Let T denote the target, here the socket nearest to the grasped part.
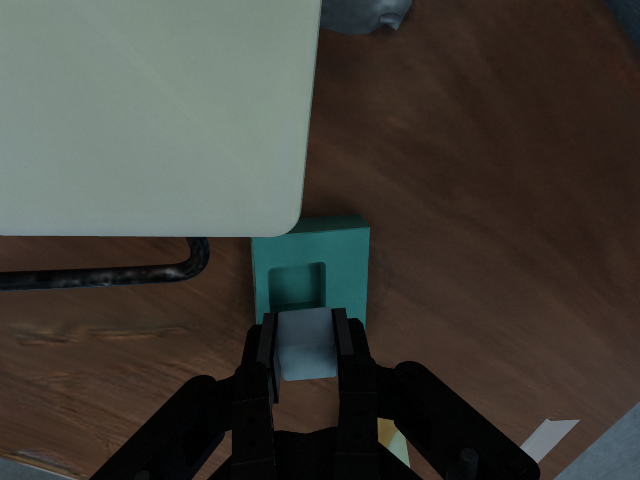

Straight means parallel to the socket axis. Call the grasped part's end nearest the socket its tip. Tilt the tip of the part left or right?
Left
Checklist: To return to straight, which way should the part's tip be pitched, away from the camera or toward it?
The tip should be pitched 13° away from the camera.
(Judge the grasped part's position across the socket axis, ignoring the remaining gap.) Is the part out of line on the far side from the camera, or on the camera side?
On the far side from the camera, 2.7 mm.
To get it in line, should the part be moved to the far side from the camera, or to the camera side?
To the camera side, 2.7 mm.
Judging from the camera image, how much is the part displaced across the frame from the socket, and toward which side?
1.2 mm toward the left
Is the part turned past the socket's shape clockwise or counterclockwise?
counterclockwise
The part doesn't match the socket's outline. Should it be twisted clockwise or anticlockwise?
clockwise
